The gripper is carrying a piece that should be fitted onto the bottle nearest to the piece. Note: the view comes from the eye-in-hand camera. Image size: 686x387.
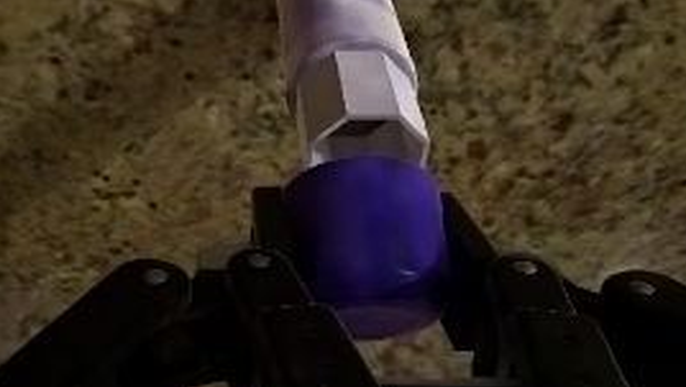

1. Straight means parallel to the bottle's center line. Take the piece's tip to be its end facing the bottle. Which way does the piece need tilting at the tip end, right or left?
Left
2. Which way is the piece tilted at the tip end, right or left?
Right
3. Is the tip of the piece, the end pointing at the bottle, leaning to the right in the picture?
Yes
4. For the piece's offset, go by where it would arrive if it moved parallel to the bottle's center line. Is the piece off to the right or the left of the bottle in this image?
The left
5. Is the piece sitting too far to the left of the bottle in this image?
Yes
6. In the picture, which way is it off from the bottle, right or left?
left
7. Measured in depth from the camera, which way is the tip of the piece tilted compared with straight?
Toward the camera
